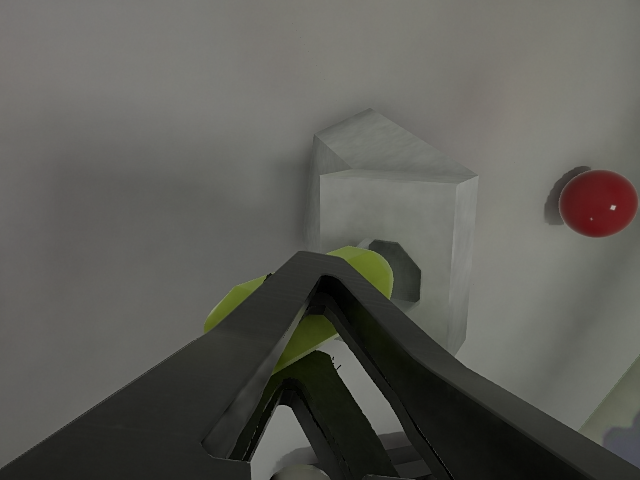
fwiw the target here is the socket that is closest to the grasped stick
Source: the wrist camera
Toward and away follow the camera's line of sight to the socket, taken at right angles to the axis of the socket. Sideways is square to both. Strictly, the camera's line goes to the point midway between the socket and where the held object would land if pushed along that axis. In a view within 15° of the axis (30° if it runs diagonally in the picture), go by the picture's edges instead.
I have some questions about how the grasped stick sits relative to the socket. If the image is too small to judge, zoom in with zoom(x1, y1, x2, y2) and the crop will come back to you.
zoom(300, 160, 460, 320)
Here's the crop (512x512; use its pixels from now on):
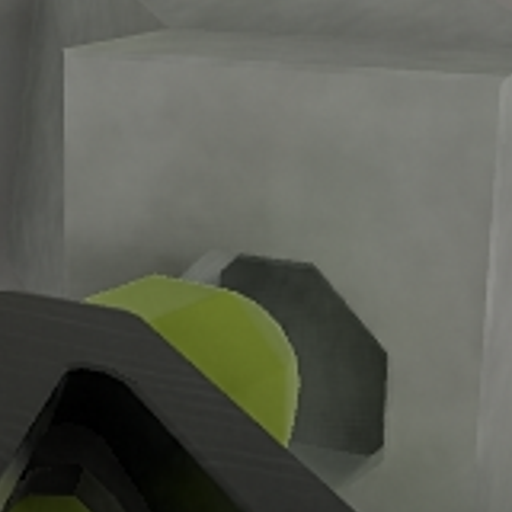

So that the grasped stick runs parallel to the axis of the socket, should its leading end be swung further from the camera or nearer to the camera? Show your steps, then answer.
If it were straight, the grasped stick would be seen about 30° from end-on
It's seen about 38° from end-on
Its rear end leans 38 - 30 = 8° further from the camera, so its leading end points nearer to the camera
Answer: further

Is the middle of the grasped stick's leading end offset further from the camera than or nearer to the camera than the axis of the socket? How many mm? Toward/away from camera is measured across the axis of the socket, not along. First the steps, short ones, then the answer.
Leading end at (236, 367), socket at (257, 385)
Gap along the axis ≈ 1.2 mm
Pushed straight in, it lands at (241, 363)
Its miss has a component of 0.6 px further from the camera
Scale that way ≈ 9.92 px/mm
Offset = 0.6 / 9.92 = 0.1 mm
Answer: further, 0.1 mm

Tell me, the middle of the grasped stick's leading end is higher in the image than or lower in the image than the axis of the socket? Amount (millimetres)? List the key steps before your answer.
Leading end at (236, 367), socket at (257, 385)
Gap along the axis ≈ 1.2 mm
Pushed straight in, it lands at (241, 363)
Its miss has a component of 26.5 px toward the top of the picture
Scale that way ≈ 11.56 px/mm
Offset = 26.5 / 11.56 = 2.3 mm
Answer: higher, 2.3 mm

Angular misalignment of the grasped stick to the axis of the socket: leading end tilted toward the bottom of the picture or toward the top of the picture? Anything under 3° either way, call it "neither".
down

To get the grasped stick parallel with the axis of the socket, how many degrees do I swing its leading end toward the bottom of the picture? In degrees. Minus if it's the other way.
-5
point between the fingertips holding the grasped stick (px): (12, 478)
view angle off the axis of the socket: 30°
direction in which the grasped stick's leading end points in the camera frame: [0.65, -0.21, 0.73]
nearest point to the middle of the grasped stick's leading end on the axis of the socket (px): (251, 388)
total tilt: 9°
